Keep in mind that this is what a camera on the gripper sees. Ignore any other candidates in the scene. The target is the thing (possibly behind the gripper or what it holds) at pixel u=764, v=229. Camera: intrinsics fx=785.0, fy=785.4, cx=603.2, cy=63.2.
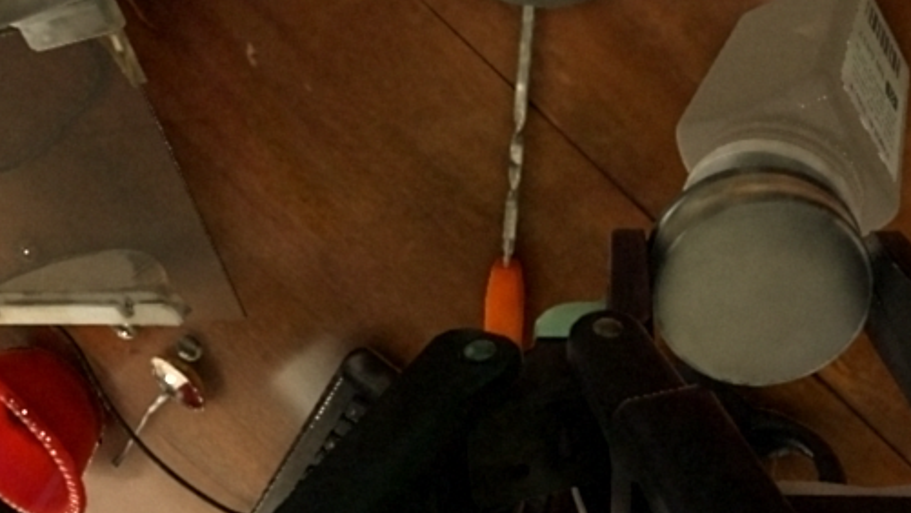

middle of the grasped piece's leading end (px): (752, 262)
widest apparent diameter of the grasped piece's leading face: 221 px
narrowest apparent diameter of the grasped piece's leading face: 188 px
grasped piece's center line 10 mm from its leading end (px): (761, 292)
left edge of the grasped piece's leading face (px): (645, 243)
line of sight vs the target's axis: 37 degrees
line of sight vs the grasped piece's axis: 34 degrees
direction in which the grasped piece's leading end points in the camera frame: [0.01, -0.32, 0.95]
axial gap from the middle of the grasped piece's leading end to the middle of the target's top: 12 mm
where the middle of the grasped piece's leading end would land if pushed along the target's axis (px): (763, 229)
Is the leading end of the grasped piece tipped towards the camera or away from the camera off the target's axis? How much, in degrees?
away, 10 degrees
